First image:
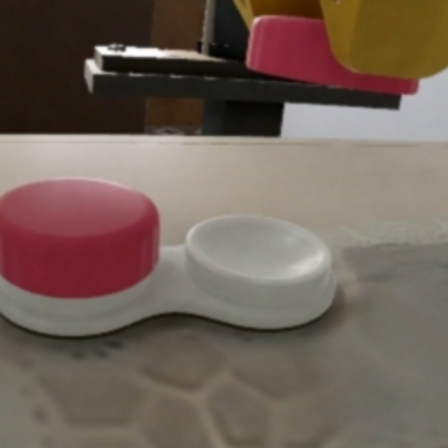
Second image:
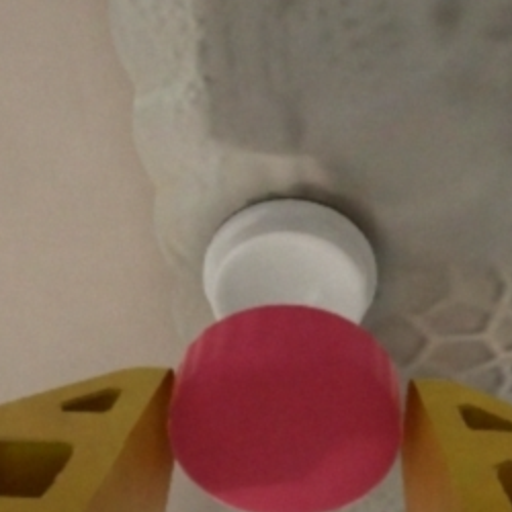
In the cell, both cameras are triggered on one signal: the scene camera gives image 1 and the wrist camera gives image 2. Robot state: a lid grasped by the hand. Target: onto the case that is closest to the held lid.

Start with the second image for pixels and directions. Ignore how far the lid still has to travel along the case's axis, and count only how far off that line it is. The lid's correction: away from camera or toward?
Away from the camera.
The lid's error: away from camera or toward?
Toward the camera.
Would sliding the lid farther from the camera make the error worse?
No
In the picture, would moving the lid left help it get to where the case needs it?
Yes
